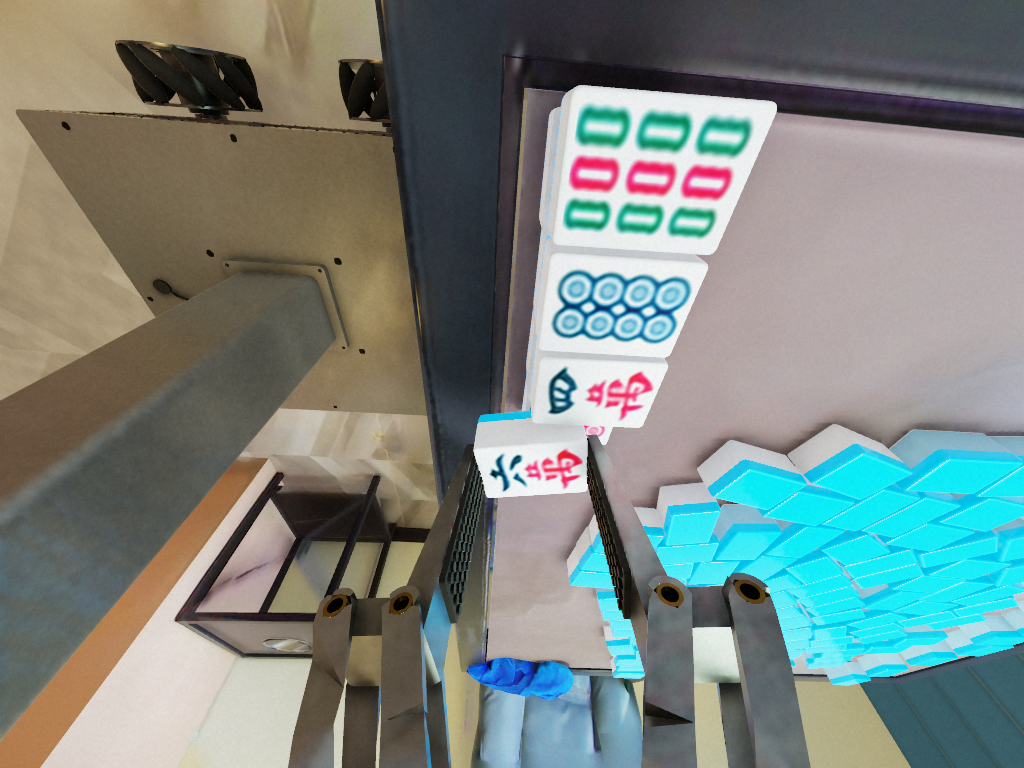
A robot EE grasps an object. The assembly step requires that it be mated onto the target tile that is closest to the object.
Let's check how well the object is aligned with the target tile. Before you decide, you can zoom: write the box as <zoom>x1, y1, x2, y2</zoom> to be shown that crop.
<zoom>410, 320, 680, 590</zoom>
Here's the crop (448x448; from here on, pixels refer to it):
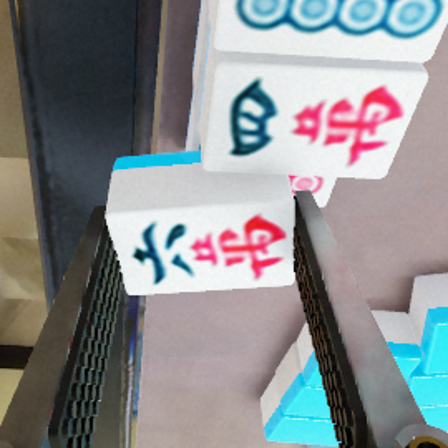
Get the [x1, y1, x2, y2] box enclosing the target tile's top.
[183, 122, 356, 209]
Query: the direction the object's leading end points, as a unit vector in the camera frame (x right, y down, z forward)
[0.02, -0.57, 0.82]
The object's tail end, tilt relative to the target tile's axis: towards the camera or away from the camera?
towards
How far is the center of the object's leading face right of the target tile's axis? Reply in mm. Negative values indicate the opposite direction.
-21.6
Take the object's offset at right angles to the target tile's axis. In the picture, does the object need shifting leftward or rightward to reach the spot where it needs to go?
It needs shifting rightward.
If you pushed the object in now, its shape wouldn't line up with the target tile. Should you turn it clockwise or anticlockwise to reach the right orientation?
Turn it clockwise.
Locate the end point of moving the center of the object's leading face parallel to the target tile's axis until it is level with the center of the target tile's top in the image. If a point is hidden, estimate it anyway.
(200, 167)
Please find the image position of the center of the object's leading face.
(201, 190)
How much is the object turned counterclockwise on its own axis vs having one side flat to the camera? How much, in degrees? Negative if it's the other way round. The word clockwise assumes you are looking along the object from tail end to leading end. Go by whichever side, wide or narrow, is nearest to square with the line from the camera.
3.9
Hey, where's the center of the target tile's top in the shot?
(265, 169)
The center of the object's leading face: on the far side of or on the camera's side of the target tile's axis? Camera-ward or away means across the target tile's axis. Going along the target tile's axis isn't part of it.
camera's side
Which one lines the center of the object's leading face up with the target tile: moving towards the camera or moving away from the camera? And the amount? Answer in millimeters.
away, 3.9 mm
